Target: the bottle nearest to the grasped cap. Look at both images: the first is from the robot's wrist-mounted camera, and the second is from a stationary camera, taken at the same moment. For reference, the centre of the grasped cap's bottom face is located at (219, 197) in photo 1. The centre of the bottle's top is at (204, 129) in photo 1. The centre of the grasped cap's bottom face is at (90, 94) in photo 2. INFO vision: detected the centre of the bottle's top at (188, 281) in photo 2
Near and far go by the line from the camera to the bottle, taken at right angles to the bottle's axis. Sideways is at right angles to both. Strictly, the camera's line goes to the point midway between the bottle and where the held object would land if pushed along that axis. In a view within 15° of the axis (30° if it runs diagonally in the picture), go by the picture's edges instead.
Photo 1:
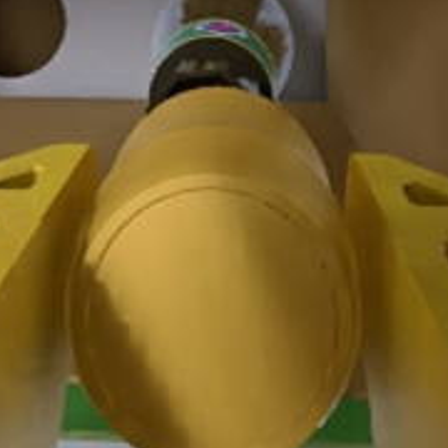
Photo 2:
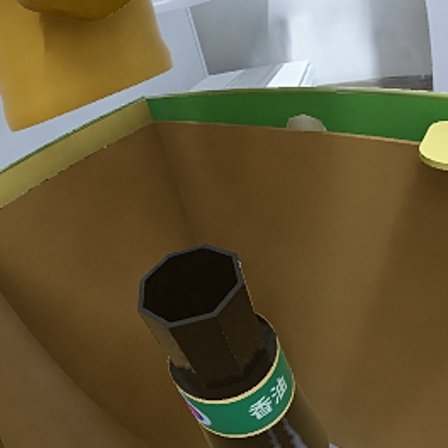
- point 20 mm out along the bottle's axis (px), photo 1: (199, 155)
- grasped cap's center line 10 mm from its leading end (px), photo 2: (74, 45)
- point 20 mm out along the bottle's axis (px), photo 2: (158, 215)
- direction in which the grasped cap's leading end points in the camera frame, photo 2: [0.24, 0.85, 0.48]
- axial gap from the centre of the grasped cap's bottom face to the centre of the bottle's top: 4.8 cm
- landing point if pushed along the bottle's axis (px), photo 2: (171, 278)
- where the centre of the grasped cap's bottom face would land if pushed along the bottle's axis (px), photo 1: (226, 122)
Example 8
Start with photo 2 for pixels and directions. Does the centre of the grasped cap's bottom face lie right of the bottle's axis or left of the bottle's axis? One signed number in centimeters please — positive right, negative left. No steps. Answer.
-0.4
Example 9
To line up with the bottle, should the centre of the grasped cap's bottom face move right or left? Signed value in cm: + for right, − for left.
0.4
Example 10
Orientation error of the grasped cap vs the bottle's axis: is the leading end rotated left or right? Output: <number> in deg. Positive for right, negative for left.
-1
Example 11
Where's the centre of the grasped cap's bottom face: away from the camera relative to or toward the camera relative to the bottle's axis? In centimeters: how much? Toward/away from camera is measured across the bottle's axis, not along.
0.4 cm away
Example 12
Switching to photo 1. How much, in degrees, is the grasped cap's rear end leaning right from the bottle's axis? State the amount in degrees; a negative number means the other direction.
0
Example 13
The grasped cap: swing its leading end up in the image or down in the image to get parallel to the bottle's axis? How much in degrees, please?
1 deg down
